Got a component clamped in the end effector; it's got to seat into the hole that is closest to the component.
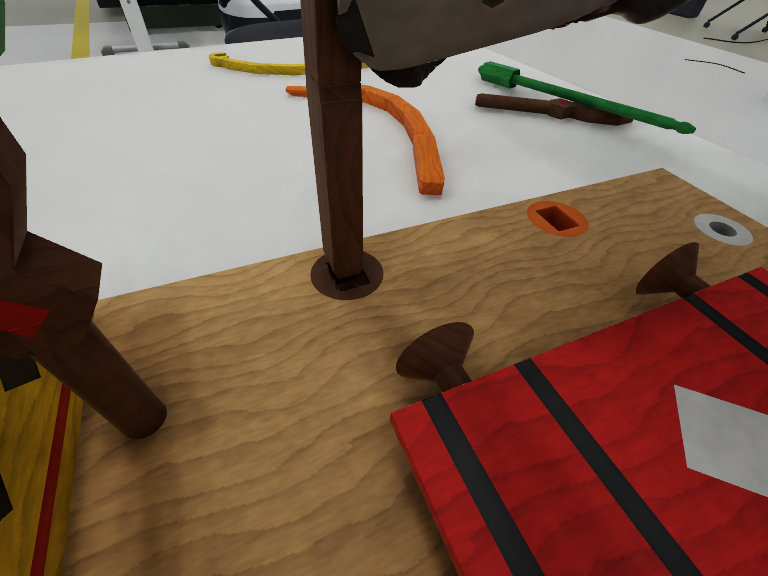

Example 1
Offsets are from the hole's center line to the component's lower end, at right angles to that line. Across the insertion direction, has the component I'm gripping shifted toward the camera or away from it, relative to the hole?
It has shifted away from the camera.
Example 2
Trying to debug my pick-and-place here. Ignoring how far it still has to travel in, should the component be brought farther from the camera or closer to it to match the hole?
Closer
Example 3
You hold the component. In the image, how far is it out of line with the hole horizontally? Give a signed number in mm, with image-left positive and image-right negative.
+1.4 mm
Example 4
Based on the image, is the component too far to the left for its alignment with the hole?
Yes
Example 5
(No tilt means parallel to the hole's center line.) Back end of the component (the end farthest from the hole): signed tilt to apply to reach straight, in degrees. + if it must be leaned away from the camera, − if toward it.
-2°
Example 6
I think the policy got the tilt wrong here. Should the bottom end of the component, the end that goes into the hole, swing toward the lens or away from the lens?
away
